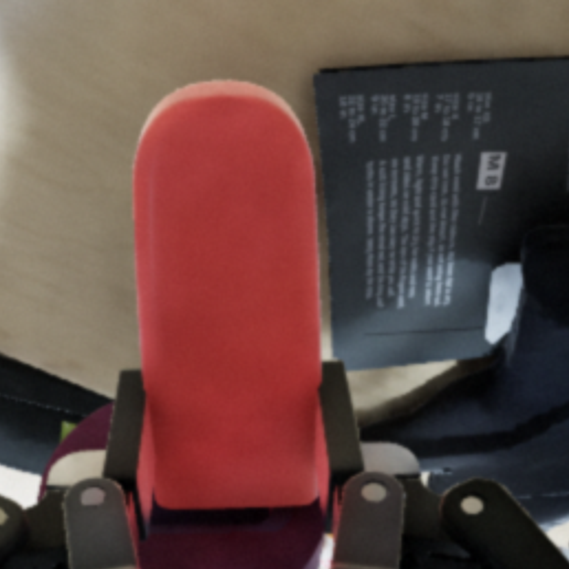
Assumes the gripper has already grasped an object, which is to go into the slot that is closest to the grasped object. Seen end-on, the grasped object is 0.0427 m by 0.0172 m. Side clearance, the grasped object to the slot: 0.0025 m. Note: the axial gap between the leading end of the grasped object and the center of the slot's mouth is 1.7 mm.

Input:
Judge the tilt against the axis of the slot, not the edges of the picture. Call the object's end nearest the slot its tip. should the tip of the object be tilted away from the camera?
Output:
yes
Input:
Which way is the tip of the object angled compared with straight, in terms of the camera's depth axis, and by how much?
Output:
Toward the camera, 7°
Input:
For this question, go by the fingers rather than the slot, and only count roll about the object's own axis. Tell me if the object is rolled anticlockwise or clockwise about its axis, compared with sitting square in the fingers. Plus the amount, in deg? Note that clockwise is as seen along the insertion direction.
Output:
0°
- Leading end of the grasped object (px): [236, 484]
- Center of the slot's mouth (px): [181, 490]
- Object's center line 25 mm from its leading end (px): [233, 416]
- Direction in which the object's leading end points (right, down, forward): [0.03, 0.88, 0.47]
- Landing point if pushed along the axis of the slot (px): [236, 487]
